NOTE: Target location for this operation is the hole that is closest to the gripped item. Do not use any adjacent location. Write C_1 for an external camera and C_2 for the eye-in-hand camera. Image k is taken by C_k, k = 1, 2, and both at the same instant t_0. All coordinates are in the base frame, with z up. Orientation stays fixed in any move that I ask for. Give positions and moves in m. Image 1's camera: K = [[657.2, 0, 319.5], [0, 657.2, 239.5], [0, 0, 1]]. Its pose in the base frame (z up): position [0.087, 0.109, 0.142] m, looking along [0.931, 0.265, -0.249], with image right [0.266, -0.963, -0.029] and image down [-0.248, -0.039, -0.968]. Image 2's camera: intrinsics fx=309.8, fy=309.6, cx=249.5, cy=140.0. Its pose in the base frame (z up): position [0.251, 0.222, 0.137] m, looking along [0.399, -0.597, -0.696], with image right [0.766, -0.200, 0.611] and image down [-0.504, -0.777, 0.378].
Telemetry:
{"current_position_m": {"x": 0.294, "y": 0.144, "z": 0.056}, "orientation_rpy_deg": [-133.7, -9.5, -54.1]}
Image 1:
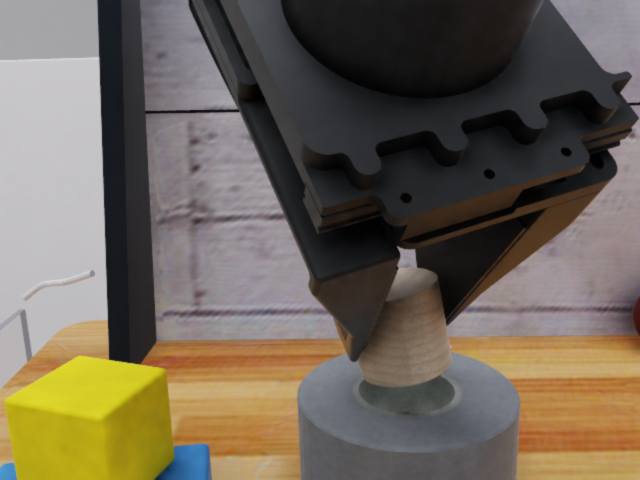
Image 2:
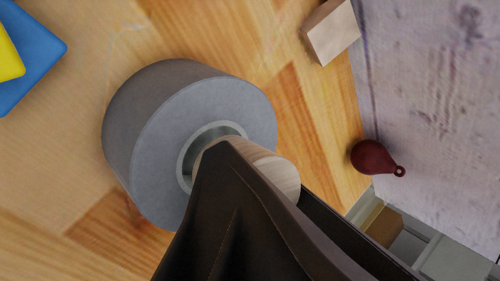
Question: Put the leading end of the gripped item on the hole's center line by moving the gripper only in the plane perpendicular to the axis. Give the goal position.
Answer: {"x": 0.294, "y": 0.144, "z": 0.056}

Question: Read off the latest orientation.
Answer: [-133.7, -9.5, -54.1]
